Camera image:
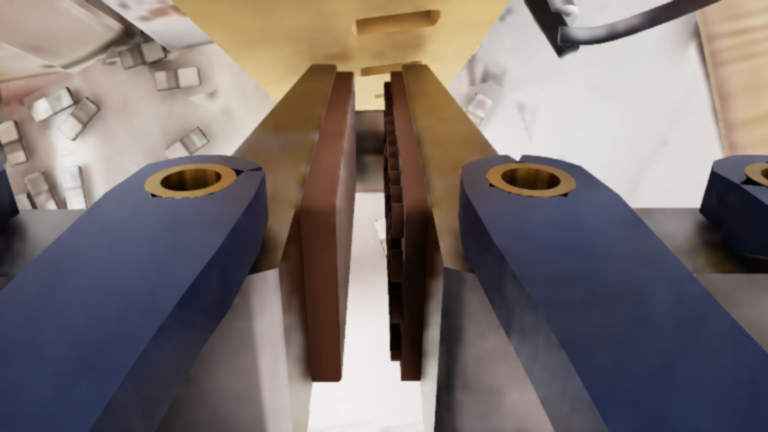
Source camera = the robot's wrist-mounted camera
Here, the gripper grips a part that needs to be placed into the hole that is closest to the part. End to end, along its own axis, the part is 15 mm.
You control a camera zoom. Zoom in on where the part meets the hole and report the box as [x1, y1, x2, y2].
[270, 50, 460, 240]
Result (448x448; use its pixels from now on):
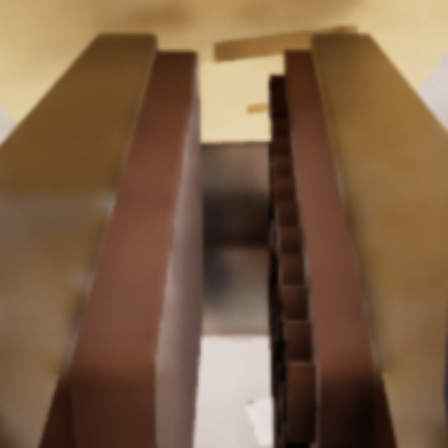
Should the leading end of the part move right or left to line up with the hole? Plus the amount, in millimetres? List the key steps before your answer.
Leading end at (231, 143), hole at (282, 44)
Gap along the axis ≈ 7.9 mm
Pushed straight in, it lands at (218, 42)
Its miss has a component of 63.4 px left
Scale that way ≈ 12.57 px/mm
Offset = 63.4 / 12.57 = 5.0 mm
Answer: Right, 5.0 mm
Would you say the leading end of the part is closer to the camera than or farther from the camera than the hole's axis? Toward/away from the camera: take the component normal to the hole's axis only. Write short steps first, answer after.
Leading end at (231, 143), hole at (282, 44)
Gap along the axis ≈ 7.9 mm
Pushed straight in, it lands at (218, 42)
Its miss has a component of 10.1 px closer to the camera
Scale that way ≈ 2.73 px/mm
Offset = 10.1 / 2.73 = 3.7 mm
Answer: Closer
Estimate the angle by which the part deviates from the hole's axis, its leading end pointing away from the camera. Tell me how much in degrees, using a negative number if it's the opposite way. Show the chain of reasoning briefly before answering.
If it were straight, the part would be seen about 82° from end-on
It's seen about 78° from end-on
Its back end leans 82 - 78 = 4° closer to the camera, so its leading end points farther from the camera
Answer: 4
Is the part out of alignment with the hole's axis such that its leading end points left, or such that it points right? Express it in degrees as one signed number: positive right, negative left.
6
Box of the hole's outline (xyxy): [205, 23, 362, 64]
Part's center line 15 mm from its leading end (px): (236, 334)
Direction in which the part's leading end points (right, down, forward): [-0.03, -1.00, 0.03]
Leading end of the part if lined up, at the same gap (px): (295, 141)
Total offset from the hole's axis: 6.3 mm
